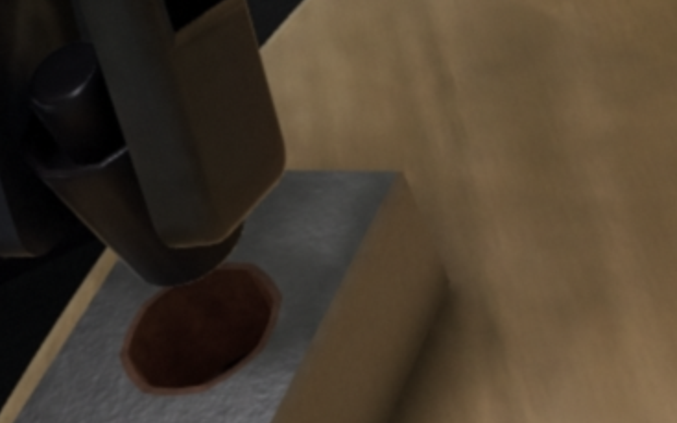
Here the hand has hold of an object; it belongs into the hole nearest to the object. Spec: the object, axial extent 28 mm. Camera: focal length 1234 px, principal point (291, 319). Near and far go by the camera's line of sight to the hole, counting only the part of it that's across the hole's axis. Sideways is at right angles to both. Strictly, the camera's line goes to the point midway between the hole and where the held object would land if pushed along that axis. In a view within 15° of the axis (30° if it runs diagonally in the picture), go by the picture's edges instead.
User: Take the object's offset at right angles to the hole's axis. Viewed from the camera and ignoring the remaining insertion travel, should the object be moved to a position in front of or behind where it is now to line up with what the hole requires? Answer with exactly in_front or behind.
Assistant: behind

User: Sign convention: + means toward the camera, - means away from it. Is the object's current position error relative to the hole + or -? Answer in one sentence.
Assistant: The error is +.

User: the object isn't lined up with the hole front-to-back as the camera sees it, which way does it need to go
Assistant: back, away from the camera

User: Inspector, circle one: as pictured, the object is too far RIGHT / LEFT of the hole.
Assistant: Right

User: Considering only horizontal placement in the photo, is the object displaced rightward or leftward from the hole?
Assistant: It's displaced rightward.

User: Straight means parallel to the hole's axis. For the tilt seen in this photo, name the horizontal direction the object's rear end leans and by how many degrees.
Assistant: Left, 4°

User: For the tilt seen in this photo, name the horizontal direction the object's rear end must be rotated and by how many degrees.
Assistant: Right, 4°

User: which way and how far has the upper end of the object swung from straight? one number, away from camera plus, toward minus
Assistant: -8°

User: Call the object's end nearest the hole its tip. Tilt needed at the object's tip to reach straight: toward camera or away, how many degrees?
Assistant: Toward, 8°

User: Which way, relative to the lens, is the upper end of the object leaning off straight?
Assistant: Toward the lens
